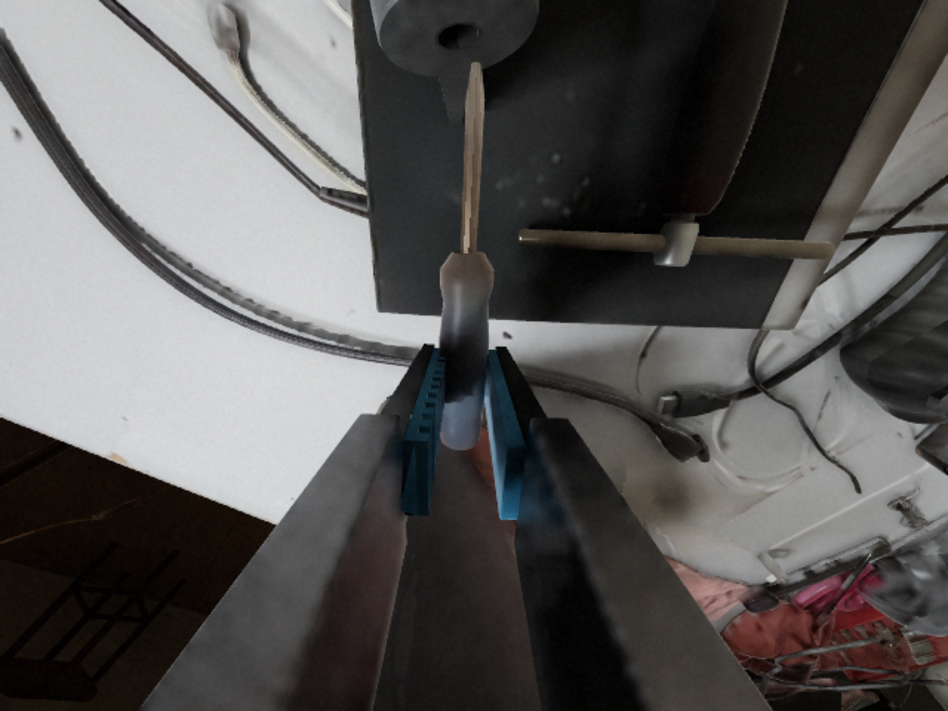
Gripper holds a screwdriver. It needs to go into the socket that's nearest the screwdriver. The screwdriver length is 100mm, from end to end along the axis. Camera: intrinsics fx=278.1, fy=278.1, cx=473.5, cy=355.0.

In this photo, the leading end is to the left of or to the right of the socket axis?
Right

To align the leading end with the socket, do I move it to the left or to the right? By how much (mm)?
Left, 3.1 mm

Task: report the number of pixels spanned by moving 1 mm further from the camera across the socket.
3.2

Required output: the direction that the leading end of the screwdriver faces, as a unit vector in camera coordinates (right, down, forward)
[0.05, -0.89, -0.45]

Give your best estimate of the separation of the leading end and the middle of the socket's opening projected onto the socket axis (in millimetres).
3.2 mm

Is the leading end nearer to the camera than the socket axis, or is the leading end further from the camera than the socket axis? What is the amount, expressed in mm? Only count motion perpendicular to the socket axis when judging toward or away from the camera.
Further, 1.7 mm

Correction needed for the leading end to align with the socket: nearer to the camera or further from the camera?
Nearer

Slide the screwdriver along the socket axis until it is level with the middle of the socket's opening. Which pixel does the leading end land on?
[474, 39]

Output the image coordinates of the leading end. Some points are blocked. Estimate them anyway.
[476, 61]

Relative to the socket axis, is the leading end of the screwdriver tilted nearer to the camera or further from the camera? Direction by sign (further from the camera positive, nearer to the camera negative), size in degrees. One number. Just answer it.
-1

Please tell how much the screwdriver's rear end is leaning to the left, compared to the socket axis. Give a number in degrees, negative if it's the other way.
10

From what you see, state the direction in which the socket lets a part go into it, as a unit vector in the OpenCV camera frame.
[-0.13, -0.90, -0.42]

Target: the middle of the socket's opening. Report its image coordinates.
[458, 37]

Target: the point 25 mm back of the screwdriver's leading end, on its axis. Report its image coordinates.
[471, 203]
